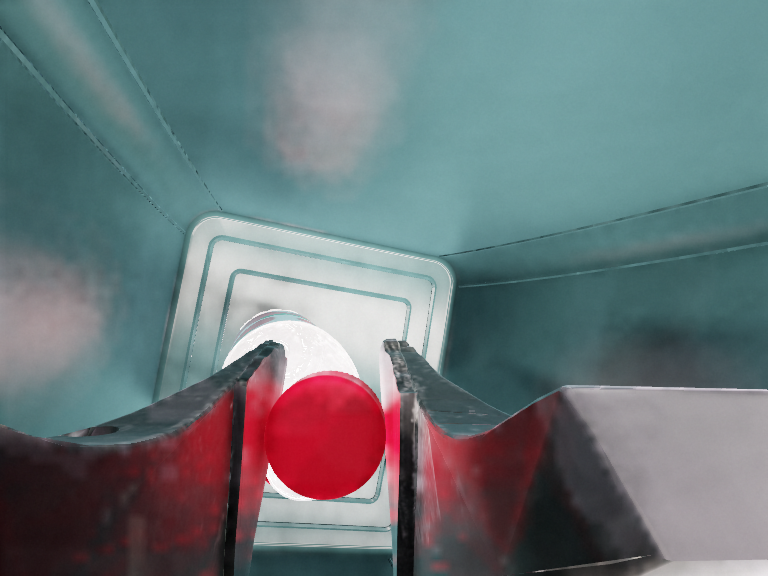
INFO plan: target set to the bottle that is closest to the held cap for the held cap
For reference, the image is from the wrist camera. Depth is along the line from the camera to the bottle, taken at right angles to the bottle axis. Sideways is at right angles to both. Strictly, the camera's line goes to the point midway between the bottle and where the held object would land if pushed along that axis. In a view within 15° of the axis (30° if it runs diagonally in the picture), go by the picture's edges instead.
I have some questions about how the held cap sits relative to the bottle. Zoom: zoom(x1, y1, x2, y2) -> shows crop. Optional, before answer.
zoom(110, 270, 390, 550)
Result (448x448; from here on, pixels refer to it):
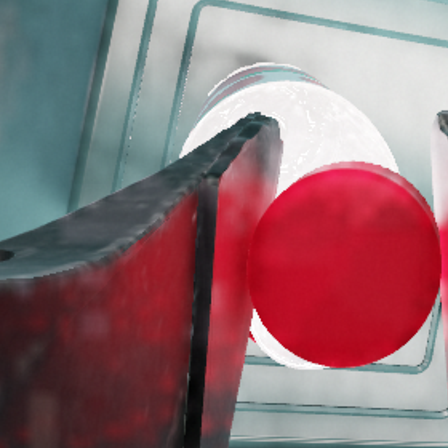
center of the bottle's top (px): (317, 302)
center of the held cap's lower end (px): (351, 251)
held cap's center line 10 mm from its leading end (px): (345, 264)
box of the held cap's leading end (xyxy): [260, 160, 441, 344]
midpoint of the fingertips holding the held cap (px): (354, 95)
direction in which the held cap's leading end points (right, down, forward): [-0.02, 0.09, 1.00]
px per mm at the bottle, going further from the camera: 5.4
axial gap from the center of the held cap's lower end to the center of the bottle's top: 6 mm
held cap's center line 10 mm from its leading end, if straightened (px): (360, 269)
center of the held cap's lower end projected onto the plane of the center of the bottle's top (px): (346, 242)

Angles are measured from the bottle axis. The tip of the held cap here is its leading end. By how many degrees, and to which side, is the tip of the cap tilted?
11° to the right

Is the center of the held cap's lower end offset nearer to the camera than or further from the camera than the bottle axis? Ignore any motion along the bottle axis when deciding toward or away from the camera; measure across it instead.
nearer

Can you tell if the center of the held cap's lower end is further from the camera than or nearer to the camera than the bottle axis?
nearer

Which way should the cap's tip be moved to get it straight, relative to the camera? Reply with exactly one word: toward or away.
toward

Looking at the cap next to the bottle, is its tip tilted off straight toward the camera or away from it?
Its tip is tilted off away from the camera.
